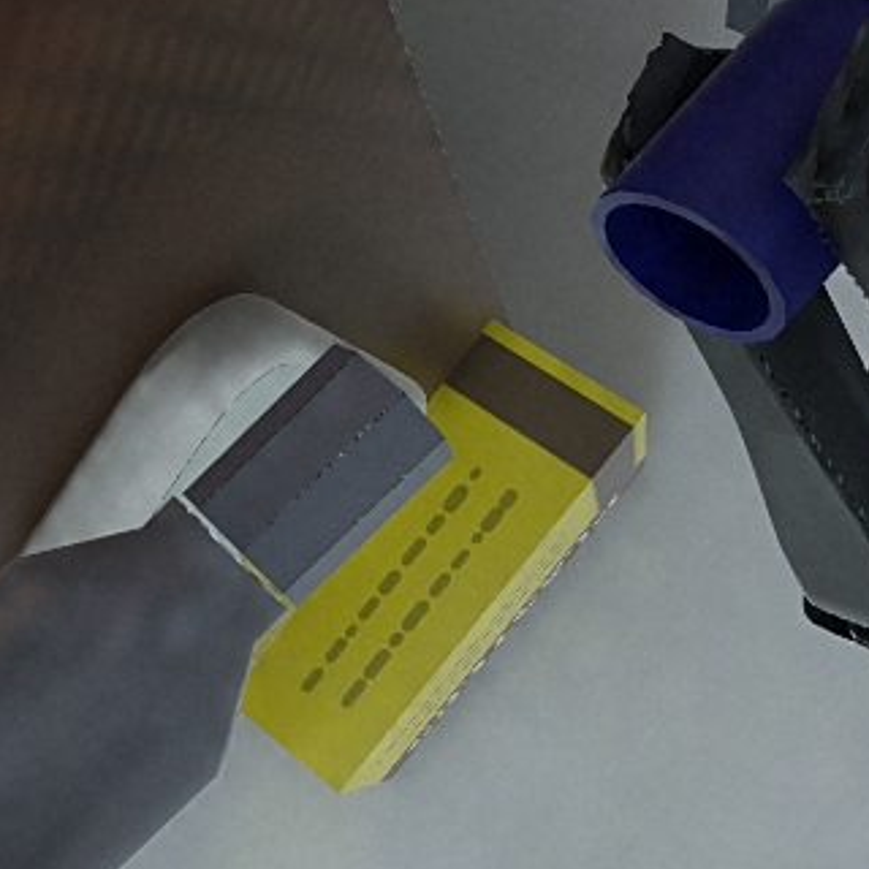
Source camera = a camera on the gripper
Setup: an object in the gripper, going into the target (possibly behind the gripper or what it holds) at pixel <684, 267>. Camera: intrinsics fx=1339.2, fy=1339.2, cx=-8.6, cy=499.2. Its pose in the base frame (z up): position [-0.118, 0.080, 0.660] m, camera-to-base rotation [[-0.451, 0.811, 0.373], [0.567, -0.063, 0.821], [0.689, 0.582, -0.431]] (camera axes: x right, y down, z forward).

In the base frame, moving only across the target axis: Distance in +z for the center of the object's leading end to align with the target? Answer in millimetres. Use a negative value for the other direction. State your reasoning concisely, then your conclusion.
Move right ≈ 10.2 mm, along [0.13, 0.19, 0.97]
Move away from the camera ≈ -0.9 mm, along [0.41, 0.88, -0.23]
z: 10.2 × 0.97 + -0.9 × -0.23 = 10.1 mm
Answer: 10.1
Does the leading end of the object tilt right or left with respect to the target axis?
Right
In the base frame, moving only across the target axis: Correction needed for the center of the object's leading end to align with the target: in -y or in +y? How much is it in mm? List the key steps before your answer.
Move right ≈ 10.2 mm, along [0.13, 0.19, 0.97]
Move away from the camera ≈ -0.9 mm, along [0.41, 0.88, -0.23]
y: 10.2 × 0.19 + -0.9 × 0.88 = 1.1 mm
Answer: 1.1 mm +y
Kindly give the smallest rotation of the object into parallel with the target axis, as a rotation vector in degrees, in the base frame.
[-2, -4, -5]
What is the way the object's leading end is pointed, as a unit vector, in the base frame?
[-0.93, 0.35, 0.12]
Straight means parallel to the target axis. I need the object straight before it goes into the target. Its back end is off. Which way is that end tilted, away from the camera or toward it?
Away from the camera.
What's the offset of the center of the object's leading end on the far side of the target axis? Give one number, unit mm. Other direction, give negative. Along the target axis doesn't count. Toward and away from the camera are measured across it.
0.9
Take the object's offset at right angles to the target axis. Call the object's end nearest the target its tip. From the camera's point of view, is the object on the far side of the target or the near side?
The far side
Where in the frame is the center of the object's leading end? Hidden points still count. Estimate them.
(393, 399)
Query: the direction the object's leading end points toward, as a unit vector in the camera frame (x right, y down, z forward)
[0.70, -0.71, -0.11]
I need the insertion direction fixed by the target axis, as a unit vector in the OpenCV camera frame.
[0.68, -0.74, 0.00]
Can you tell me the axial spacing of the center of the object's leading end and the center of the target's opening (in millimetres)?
23.5
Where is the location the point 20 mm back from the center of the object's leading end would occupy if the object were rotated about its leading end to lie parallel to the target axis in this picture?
(234, 572)
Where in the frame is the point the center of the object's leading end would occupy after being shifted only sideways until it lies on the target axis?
(492, 477)
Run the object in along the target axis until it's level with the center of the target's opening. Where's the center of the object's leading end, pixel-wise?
(581, 196)
